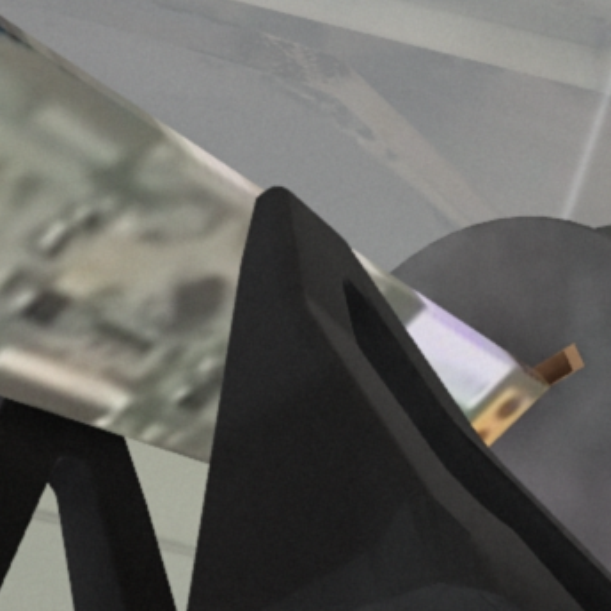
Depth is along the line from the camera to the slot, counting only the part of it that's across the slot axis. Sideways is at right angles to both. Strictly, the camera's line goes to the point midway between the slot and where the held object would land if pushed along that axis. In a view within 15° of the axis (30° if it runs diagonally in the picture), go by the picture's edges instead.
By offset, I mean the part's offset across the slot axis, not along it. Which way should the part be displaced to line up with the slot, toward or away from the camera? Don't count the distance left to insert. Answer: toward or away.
away
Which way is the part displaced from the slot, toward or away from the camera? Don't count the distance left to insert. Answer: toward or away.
toward
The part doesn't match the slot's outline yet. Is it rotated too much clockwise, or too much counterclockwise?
It's rotated too much counterclockwise.
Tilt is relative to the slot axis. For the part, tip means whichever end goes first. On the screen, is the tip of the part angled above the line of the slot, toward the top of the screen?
Yes
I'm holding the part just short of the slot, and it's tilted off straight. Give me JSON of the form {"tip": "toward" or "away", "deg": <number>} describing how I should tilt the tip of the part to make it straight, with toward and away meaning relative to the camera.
{"tip": "toward", "deg": 4}
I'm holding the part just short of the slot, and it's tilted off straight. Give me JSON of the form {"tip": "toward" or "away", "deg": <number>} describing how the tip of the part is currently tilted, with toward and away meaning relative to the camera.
{"tip": "away", "deg": 4}
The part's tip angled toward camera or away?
away
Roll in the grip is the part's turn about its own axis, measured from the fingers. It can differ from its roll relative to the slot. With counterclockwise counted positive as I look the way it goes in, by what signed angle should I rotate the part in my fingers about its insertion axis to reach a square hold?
-16°
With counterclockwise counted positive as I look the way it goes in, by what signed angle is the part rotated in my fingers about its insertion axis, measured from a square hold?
16°
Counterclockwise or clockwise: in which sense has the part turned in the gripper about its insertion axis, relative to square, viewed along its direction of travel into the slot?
Counterclockwise
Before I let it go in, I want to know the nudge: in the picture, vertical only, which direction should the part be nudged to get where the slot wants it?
Up
